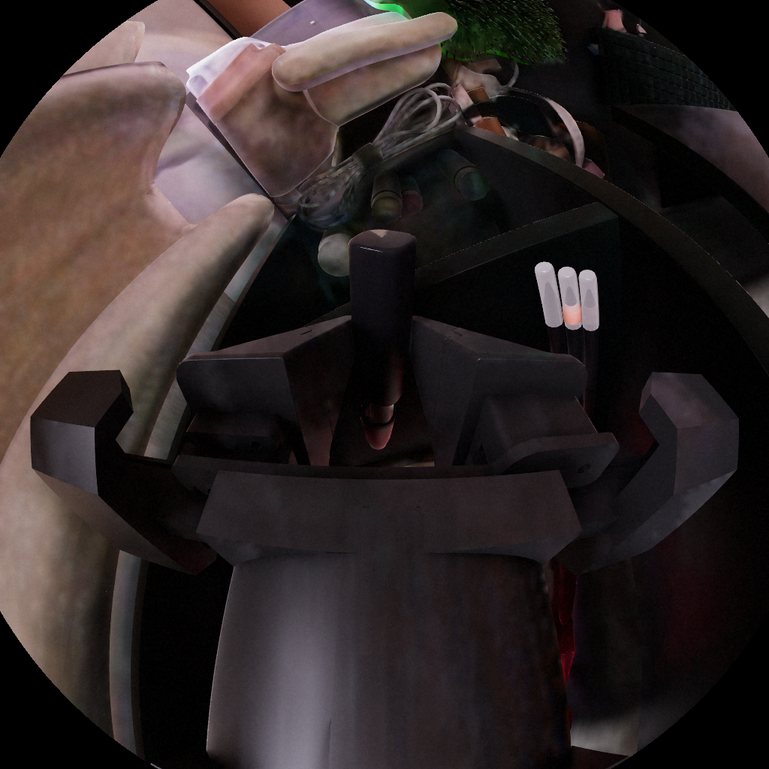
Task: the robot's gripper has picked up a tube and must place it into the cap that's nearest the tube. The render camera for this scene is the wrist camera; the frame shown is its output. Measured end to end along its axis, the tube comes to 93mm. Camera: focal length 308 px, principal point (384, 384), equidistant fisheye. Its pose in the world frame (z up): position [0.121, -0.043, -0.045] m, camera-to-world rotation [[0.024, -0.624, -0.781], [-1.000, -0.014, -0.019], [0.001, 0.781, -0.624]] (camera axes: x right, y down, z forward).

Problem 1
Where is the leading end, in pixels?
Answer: (381, 415)

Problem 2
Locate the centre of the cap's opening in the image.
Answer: (377, 411)

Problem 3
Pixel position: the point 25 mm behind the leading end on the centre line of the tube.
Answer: (381, 382)

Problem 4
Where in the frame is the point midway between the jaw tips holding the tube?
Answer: (386, 323)

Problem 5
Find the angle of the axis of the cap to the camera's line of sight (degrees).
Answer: 34

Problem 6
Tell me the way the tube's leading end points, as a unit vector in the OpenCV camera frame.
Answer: [-0.01, 0.68, 0.73]

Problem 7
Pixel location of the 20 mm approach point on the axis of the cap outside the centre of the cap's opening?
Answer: (378, 388)

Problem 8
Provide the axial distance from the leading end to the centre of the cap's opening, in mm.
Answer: 1.3

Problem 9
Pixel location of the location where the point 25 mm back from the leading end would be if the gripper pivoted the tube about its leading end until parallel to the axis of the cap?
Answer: (382, 385)

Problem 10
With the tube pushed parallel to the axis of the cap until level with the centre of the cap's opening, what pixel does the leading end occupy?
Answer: (381, 416)

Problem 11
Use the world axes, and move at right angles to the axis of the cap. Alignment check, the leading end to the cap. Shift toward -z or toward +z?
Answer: -z

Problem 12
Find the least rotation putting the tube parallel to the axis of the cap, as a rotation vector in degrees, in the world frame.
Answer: [0, -5, -1]

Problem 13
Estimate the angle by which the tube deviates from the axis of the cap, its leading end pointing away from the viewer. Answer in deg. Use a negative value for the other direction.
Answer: -5

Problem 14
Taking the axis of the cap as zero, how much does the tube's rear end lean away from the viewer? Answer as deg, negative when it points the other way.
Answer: 5

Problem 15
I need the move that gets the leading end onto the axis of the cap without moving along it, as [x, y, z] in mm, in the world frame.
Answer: [0.0, 2.1, -3.1]

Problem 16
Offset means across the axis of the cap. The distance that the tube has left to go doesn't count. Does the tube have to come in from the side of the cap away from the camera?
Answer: No

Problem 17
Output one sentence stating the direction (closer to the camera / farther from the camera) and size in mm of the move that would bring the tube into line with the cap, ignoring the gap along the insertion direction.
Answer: Move it 3.1 mm farther from the camera.

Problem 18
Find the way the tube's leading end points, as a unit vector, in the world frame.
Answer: [-1.00, -0.02, 0.08]

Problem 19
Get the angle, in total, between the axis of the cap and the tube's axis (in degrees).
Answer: 5
